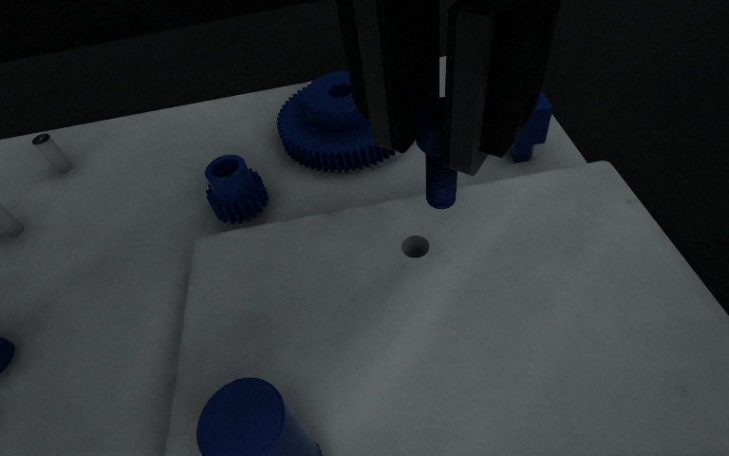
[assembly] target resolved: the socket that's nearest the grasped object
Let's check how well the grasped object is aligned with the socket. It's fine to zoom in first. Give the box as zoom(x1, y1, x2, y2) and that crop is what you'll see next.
zoom(290, 90, 520, 320)
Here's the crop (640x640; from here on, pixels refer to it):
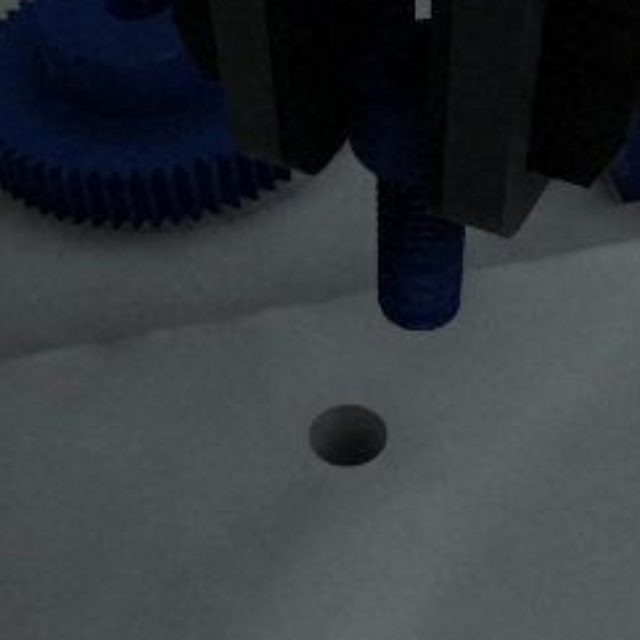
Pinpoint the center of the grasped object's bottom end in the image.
(418,301)
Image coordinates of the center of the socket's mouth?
(347,434)
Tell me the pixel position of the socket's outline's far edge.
(347,404)
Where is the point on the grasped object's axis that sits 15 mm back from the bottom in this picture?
(419,187)
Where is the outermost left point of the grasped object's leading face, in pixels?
(376,303)
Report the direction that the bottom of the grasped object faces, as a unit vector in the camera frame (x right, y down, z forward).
[0.12, 0.64, 0.75]
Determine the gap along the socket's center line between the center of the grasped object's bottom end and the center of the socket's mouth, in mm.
24.0
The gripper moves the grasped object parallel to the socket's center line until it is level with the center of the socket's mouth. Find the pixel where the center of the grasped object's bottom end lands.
(417,447)
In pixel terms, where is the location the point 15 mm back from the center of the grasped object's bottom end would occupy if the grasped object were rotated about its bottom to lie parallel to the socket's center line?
(420,187)
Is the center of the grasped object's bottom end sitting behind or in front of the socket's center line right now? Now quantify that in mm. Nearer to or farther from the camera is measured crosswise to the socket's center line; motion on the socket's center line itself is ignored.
2.1 mm in front
